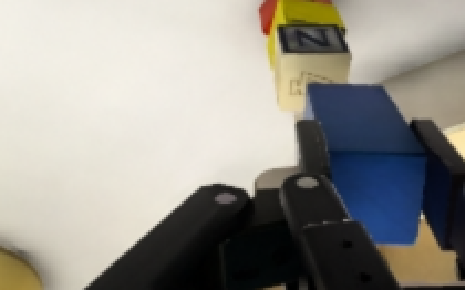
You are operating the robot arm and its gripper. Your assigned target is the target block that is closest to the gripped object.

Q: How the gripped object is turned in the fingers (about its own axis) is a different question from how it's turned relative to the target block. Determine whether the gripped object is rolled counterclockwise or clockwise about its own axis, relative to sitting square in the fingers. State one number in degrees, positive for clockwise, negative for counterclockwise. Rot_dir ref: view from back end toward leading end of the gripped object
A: 2.9
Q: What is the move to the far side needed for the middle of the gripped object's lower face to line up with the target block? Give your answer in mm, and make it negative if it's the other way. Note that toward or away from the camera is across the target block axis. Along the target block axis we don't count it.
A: 2.3
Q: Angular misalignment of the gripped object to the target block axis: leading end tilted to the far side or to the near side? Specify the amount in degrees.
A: Far side, 13.9 degrees
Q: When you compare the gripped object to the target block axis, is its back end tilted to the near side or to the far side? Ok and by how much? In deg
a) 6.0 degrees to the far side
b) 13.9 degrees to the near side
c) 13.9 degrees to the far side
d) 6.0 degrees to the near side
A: b
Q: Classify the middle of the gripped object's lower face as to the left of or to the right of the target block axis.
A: Right
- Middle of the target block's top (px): (314, 83)
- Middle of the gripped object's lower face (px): (341, 119)
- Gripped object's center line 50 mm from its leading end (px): (366, 185)
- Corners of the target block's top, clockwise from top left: (282, 53), (352, 53), (344, 111), (279, 112)
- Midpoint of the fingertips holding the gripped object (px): (362, 146)
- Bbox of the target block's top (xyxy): [279, 53, 352, 112]
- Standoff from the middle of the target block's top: 32.7 mm
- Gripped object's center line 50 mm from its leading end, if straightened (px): (375, 217)
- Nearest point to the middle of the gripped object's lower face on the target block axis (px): (328, 128)
